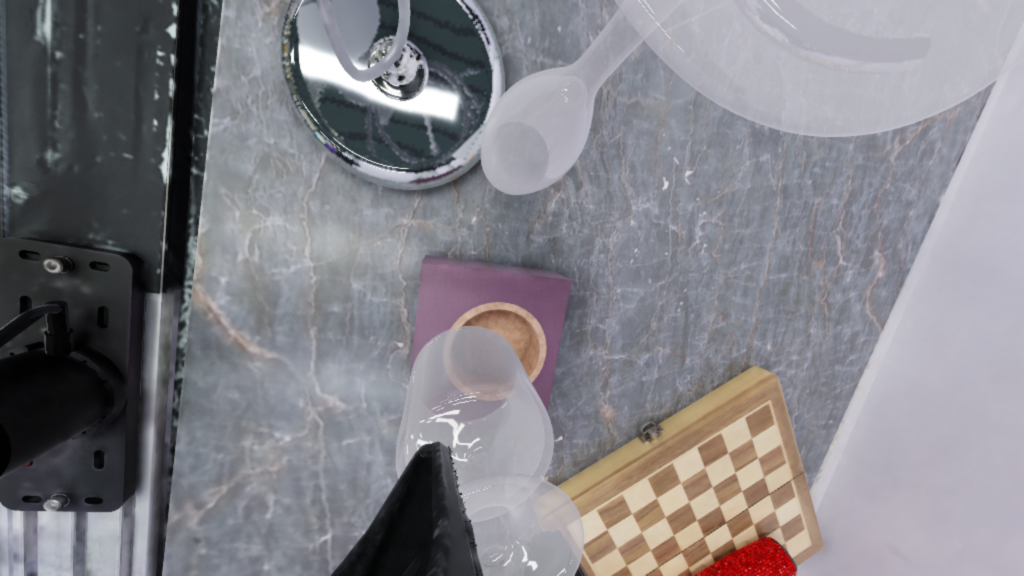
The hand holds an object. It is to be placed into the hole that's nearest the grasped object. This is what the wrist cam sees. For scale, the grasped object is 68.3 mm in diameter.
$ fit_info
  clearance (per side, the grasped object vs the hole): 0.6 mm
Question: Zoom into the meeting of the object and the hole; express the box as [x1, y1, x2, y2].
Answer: [310, 90, 770, 550]
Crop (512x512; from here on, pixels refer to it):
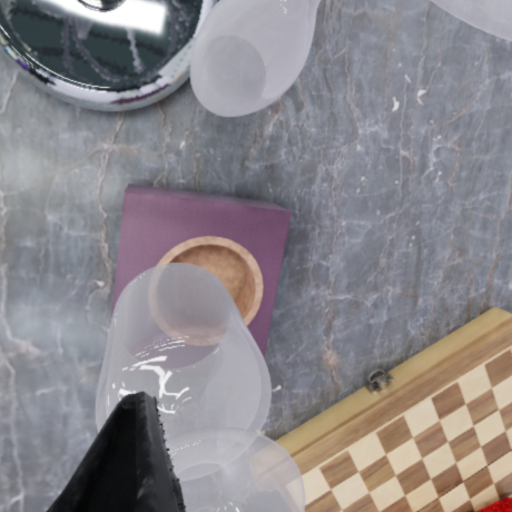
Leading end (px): [175, 319]
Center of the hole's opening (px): [207, 292]
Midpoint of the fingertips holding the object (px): [225, 446]
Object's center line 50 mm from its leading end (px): [183, 375]
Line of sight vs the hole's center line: 25 degrees
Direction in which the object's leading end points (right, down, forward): [-0.21, -0.22, 0.95]
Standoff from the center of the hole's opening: 40.1 mm
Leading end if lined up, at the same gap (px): [217, 320]
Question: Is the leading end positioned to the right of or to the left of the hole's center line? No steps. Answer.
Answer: Left
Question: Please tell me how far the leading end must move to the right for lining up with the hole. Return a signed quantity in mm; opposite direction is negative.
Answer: 23.3
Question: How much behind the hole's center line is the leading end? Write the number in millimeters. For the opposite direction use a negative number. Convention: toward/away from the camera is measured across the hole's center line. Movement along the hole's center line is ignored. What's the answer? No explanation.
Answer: -8.5
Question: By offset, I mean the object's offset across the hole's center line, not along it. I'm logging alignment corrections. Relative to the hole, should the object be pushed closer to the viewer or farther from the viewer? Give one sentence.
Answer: It should be pushed farther from the viewer.
